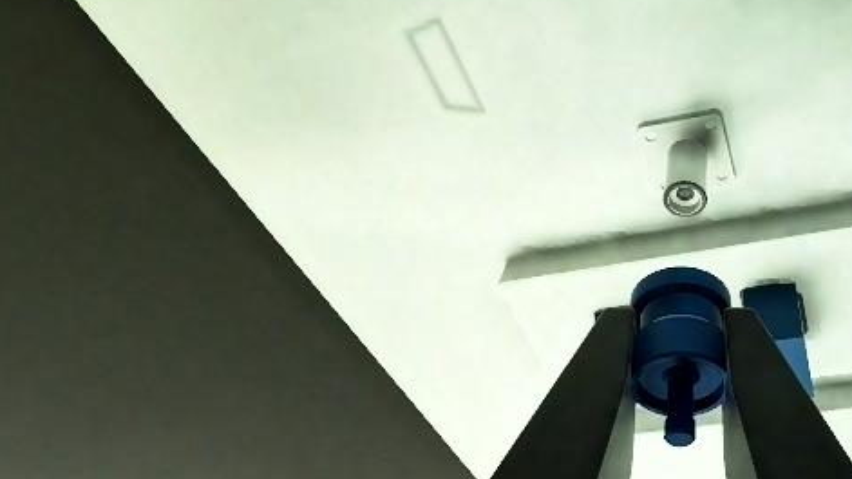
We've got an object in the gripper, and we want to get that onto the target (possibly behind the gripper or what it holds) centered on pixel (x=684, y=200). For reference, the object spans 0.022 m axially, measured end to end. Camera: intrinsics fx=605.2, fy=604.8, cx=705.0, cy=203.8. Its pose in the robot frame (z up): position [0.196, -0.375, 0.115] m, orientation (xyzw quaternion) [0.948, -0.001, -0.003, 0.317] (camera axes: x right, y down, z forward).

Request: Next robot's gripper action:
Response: Shift the object 3.4 mm to the far side. Then slide it straight on.
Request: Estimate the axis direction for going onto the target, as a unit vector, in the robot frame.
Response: [0.00, 0.00, -1.00]
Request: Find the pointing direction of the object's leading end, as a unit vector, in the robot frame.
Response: [-0.02, 0.01, -1.00]
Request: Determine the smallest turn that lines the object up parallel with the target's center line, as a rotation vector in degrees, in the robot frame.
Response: [0, -1, 0]
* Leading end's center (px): [680, 300]
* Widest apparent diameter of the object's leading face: 100 px
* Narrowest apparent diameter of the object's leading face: 69 px
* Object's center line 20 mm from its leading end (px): [678, 421]
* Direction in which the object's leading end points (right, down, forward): [-0.02, -0.61, 0.79]
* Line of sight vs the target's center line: 37 deg
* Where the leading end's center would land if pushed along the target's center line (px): [686, 186]
